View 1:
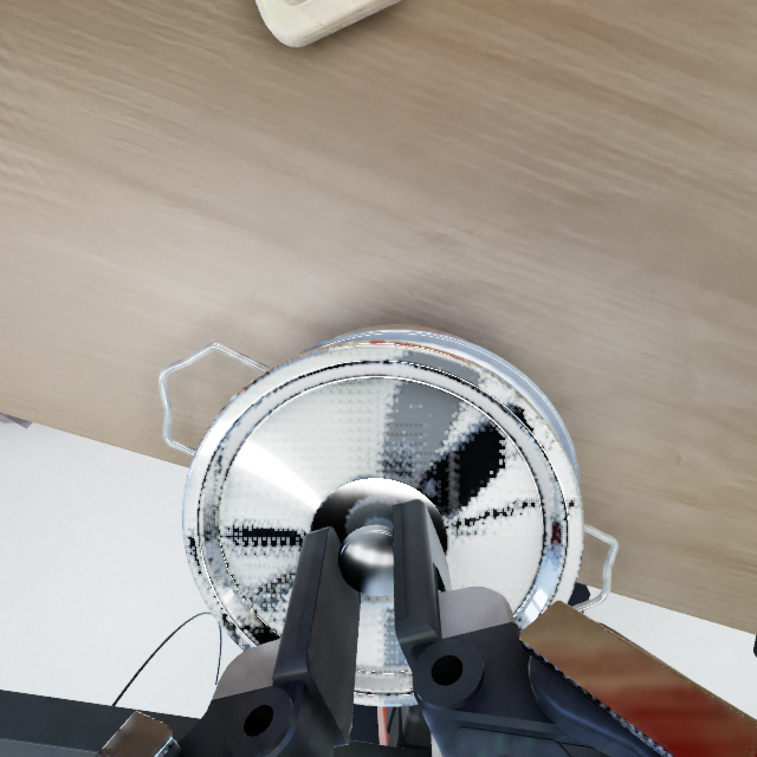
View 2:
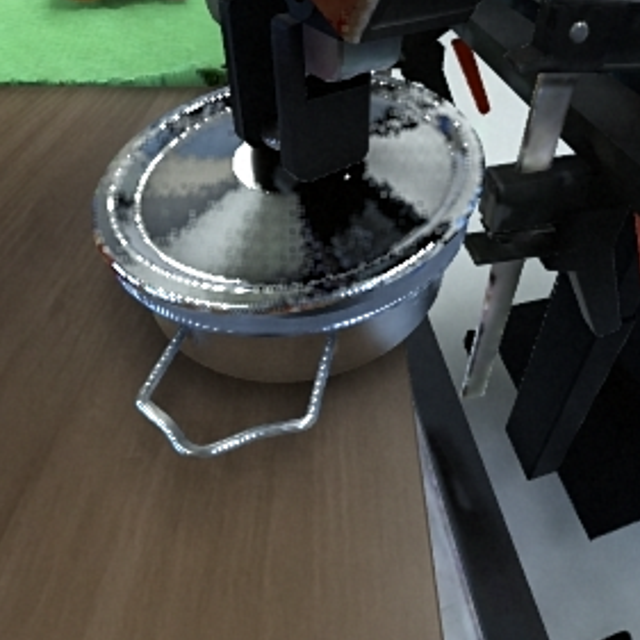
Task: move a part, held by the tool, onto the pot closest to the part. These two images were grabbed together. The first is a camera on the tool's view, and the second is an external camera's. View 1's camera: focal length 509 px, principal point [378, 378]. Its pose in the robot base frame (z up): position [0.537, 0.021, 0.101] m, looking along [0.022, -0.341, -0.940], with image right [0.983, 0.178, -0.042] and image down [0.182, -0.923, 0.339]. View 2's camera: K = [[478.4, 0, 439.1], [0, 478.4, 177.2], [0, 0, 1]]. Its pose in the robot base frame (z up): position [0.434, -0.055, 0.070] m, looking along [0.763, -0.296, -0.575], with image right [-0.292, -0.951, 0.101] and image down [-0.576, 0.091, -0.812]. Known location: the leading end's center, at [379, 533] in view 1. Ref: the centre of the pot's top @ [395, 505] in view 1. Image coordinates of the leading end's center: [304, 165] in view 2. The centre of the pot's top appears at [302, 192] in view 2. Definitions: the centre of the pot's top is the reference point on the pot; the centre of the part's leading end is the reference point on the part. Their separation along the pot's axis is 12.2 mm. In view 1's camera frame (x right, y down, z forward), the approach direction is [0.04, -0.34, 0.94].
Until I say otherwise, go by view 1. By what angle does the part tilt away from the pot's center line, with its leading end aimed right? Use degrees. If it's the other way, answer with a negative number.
+1
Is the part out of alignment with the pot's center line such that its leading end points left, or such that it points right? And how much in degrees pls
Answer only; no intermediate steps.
1° right
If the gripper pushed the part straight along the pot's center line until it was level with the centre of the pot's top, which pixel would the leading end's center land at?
[380, 505]
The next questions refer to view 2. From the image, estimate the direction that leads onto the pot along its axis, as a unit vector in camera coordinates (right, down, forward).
[-0.10, 0.81, 0.57]
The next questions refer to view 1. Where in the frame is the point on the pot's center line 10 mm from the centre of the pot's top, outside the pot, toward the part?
[395, 528]
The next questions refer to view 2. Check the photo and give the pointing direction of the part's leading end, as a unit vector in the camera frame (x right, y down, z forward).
[-0.01, 0.77, 0.63]
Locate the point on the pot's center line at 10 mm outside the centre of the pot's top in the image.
[300, 163]
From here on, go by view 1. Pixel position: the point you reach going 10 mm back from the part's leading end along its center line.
[376, 555]
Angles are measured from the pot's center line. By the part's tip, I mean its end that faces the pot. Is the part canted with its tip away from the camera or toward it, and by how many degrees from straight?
Tip away from the camera, 6°
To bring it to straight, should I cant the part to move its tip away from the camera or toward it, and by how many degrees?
Tip toward the camera, 6°
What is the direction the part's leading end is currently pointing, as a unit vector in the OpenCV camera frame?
[0.06, -0.23, 0.97]
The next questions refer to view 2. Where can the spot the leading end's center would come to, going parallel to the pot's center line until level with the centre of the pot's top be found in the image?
[306, 200]
